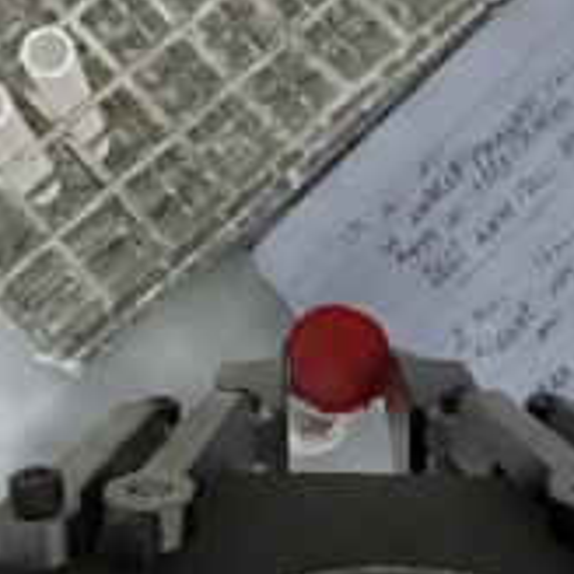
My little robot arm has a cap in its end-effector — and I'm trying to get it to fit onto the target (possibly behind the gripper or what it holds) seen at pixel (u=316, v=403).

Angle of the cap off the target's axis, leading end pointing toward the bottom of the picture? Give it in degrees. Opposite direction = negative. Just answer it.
3.6
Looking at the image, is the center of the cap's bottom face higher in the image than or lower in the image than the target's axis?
higher
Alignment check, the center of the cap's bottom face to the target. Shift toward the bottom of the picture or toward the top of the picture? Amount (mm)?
down, 7.4 mm
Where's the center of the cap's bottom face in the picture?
(334, 365)
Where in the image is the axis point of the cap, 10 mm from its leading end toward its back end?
(335, 359)
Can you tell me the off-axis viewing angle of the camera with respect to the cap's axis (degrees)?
7.5 degrees
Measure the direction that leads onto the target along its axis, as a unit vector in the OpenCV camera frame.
[-0.02, 0.20, 0.98]
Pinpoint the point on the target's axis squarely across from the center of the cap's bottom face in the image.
(327, 400)
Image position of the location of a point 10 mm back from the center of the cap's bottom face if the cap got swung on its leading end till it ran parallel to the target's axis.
(340, 362)
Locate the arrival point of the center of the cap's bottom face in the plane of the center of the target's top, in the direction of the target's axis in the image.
(323, 371)
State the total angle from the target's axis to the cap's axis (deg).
6.9 degrees
